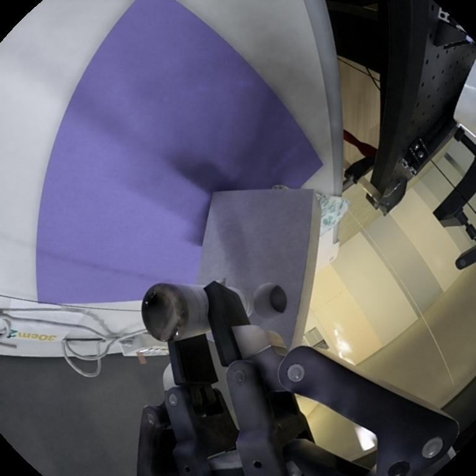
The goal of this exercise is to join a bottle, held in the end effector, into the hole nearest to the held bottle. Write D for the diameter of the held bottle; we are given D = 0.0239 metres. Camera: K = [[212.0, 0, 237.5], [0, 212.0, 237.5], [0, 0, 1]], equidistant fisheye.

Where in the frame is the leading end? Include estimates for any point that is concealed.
(240, 304)
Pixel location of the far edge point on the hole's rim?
(252, 303)
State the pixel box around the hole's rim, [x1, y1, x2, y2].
[252, 282, 286, 319]
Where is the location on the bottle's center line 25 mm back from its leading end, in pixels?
(223, 306)
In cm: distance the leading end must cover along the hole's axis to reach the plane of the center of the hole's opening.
1.53 cm
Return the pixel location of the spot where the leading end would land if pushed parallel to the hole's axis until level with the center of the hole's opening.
(250, 302)
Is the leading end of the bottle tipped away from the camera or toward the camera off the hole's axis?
away
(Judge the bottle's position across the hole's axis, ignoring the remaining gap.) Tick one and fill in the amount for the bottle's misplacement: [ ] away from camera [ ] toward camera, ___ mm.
Away from camera, 15.4 mm
